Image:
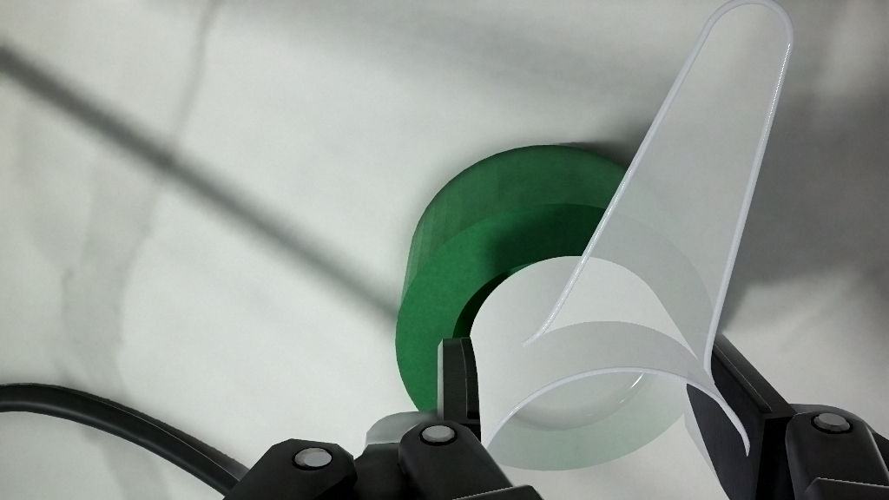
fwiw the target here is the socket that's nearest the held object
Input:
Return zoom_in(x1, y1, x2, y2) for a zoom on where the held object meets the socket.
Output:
zoom_in(260, 20, 740, 500)
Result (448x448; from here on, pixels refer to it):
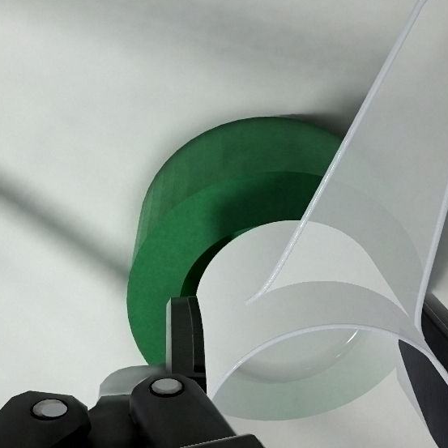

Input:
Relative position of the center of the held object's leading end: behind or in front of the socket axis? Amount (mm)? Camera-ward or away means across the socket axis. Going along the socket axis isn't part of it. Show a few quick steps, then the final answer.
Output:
Leading end at (286, 298), socket at (274, 308)
Gap along the axis ≈ 3.0 mm
Pushed straight in, it lands at (284, 291)
Its miss has a component of 14.9 px toward the viewer
Scale that way ≈ 3.44 px/mm
Offset = 14.9 / 3.44 = 4.3 mm
So: In front, 4.3 mm

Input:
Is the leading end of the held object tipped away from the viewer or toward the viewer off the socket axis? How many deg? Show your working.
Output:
If it were straight, the held object would be seen about 33° from end-on
It's seen about 33° from end-on
Its back end leans 33 - 33 = 0°
So: 0 deg

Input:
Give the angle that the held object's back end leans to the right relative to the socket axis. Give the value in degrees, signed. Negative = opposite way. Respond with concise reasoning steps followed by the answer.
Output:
Leading end at (286, 298)
30 mm back along its center line: (310, 375)
If it were straight, that would be at (299, 379)
The difference has a component of 11.1 px to the right
At about 4.94 px/mm, that's 11.1 / 4.94 = 2.2 mm
Its back end leans asin(2.2 / 30) = 4° that way, so its leading end points to the left
So: 4
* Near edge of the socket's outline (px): (261, 225)
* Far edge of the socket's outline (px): (285, 382)
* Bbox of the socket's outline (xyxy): [179, 223, 370, 383]
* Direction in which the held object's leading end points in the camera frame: [-0.03, -0.42, 0.91]
